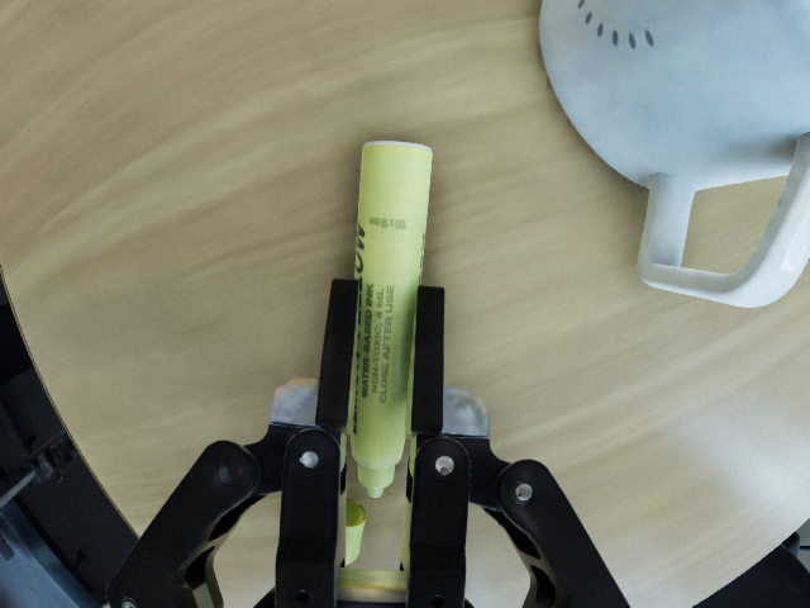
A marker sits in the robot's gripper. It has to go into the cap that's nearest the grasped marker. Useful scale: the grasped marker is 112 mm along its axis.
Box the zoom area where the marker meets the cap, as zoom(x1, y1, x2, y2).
zoom(290, 410, 440, 560)
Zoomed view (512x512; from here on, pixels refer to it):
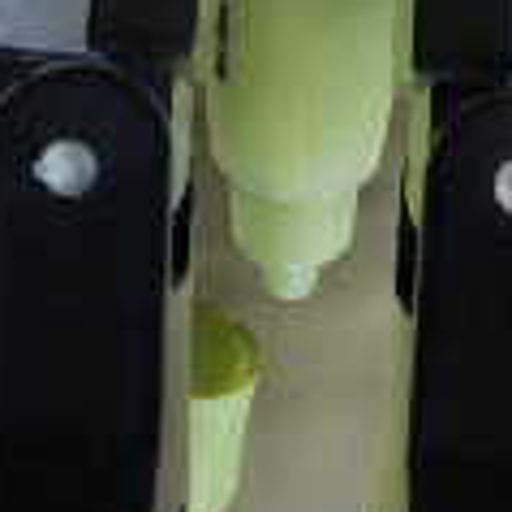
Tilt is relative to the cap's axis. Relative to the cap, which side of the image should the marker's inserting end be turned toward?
Left
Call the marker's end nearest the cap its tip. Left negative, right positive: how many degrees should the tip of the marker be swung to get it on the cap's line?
-10.5°
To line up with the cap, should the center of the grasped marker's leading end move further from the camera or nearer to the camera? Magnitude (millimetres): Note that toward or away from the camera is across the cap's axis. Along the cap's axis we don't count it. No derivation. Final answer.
0.5 mm further
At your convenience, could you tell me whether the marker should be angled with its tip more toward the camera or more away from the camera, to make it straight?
Toward
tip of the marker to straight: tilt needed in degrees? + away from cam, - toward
-2.7°
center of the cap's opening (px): (189, 345)
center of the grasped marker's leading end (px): (288, 296)
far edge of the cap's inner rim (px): (201, 308)
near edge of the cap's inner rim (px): (176, 384)
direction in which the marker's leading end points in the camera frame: [-0.08, 0.97, 0.25]
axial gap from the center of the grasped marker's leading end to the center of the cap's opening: 11.2 mm
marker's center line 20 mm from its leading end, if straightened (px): (335, 145)
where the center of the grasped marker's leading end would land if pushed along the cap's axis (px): (264, 370)
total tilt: 10.9°
